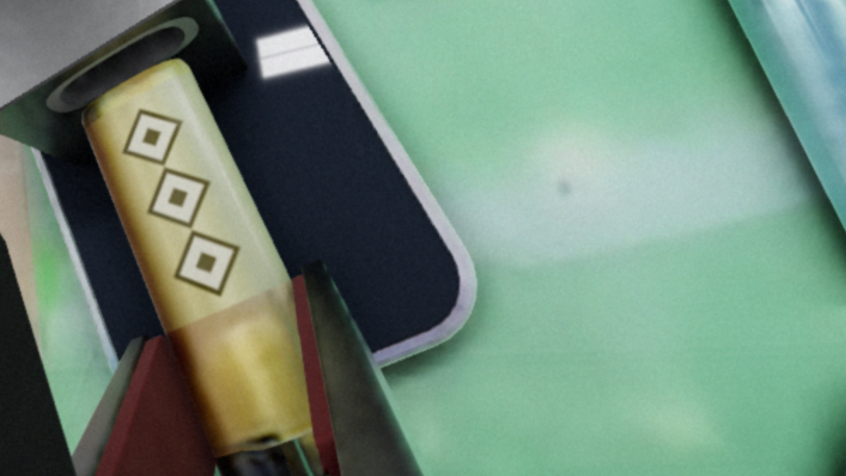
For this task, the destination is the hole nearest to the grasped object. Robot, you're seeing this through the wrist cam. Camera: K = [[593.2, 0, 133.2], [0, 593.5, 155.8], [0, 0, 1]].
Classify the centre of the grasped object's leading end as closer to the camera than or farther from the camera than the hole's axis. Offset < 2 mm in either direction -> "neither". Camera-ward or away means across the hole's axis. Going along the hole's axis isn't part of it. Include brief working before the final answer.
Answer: Leading end at (131, 87), hole at (121, 67)
Gap along the axis ≈ 1.7 mm
Pushed straight in, it lands at (128, 80)
Its miss has a component of 13.9 px farther from the camera
Scale that way ≈ 2.45 px/mm
Offset = 13.9 / 2.45 = 5.7 mm
Final answer: farther
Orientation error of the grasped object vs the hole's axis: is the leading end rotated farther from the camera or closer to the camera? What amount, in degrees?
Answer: 2° closer
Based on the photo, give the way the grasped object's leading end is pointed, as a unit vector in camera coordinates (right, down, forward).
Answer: [-0.37, -0.88, 0.32]
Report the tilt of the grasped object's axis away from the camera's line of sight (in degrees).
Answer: 65
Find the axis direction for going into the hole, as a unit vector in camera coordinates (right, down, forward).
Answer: [-0.37, -0.86, 0.36]
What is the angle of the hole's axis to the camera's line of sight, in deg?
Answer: 61
